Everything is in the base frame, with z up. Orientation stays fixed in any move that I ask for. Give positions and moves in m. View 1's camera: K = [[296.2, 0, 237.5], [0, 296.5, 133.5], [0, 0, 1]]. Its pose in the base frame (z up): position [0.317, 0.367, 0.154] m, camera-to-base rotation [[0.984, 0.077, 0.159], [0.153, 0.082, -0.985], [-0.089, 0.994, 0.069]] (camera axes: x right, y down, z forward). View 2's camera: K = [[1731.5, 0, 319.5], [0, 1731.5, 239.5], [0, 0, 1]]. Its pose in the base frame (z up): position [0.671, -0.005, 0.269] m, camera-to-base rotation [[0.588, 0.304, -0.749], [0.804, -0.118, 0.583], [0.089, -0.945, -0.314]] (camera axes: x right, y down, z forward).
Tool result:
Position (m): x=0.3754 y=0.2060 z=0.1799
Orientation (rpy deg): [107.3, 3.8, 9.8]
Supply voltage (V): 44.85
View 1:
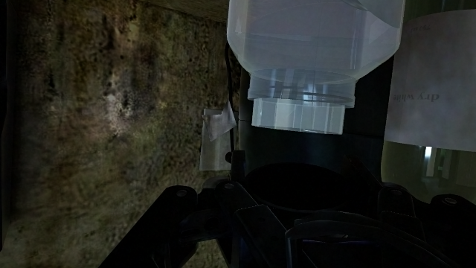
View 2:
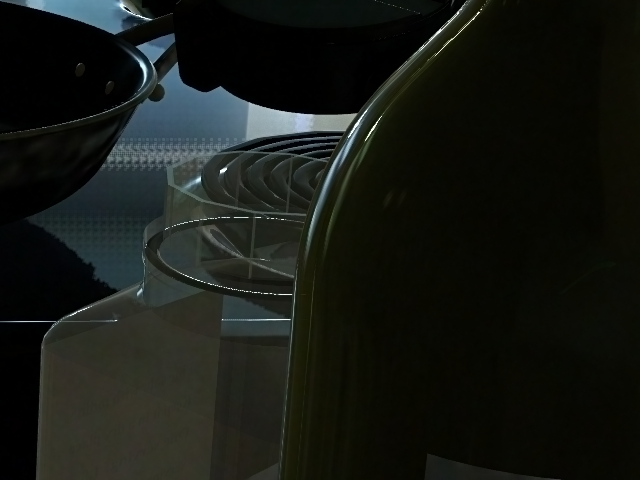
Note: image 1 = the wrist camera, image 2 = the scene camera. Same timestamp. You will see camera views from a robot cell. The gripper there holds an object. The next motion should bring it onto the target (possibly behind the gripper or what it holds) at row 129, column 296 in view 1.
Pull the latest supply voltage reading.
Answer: 44.85 V

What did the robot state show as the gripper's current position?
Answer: x=0.3754 y=0.2060 z=0.1799
